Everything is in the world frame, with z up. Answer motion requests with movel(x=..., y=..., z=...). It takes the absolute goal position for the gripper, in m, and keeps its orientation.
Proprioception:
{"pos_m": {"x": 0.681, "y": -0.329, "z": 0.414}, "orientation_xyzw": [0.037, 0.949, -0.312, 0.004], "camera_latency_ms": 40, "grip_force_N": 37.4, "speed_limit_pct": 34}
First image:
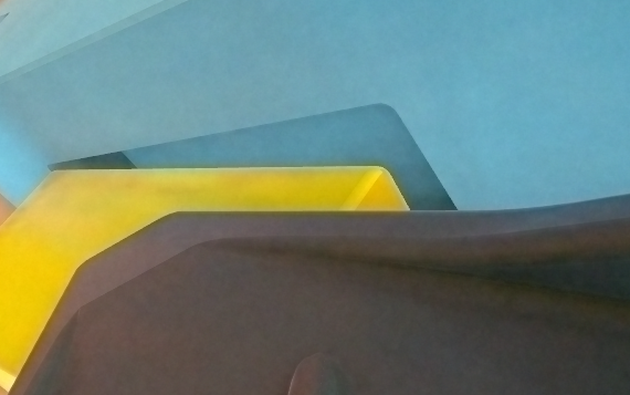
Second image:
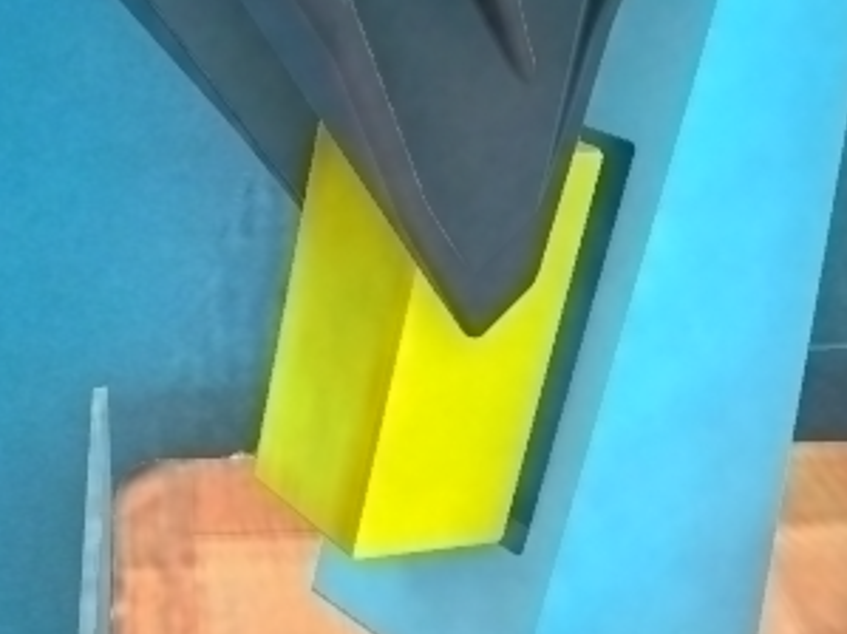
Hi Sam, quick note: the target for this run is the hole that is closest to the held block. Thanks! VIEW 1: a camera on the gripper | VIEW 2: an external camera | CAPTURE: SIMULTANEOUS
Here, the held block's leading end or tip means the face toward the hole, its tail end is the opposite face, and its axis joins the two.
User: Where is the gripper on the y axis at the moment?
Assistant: -0.329
